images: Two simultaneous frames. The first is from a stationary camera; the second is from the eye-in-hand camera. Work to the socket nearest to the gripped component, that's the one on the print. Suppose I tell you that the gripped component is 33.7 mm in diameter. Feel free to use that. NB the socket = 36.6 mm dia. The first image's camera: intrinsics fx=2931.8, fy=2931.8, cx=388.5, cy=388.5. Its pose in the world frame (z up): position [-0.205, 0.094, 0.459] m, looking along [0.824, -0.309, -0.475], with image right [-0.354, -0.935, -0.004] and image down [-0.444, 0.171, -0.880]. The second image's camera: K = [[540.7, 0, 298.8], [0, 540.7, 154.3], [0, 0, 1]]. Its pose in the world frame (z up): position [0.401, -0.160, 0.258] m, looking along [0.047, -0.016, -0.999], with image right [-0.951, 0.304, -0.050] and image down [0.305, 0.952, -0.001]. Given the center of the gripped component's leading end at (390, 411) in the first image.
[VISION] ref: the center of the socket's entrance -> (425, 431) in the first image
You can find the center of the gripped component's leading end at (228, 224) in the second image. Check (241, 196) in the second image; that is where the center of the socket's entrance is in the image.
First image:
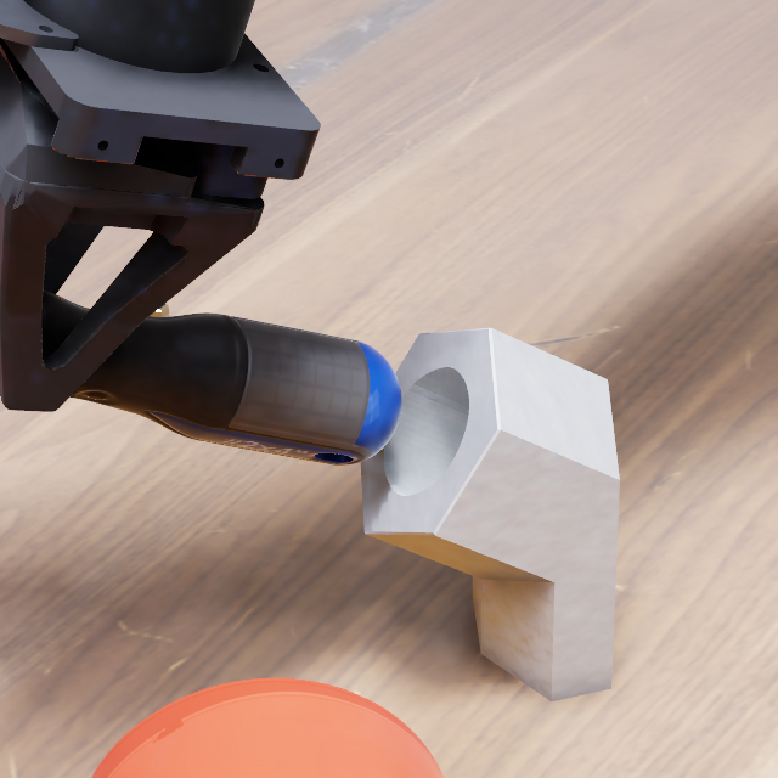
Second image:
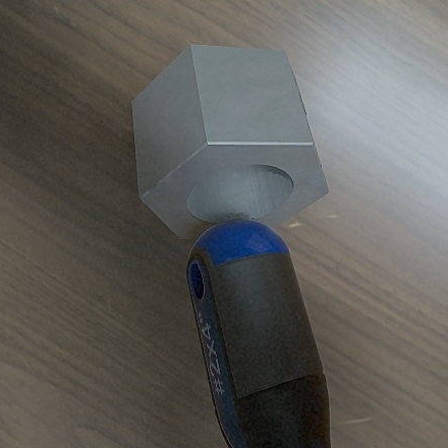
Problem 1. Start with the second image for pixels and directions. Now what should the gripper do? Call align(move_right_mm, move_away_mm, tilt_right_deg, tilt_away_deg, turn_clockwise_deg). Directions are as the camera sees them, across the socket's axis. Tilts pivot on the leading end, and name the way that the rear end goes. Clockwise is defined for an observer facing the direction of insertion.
align(5.9, -1.8, -3, -10, 0)
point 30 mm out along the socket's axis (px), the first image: (336, 394)
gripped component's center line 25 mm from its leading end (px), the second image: (246, 298)
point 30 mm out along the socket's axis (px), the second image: (257, 277)
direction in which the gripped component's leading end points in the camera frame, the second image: [-0.28, -0.88, 0.39]
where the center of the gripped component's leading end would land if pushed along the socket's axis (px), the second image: (224, 202)
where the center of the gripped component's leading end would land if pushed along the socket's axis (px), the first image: (416, 422)
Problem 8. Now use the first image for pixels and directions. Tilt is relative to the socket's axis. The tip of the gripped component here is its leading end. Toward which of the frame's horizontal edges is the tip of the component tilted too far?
Toward the top edge
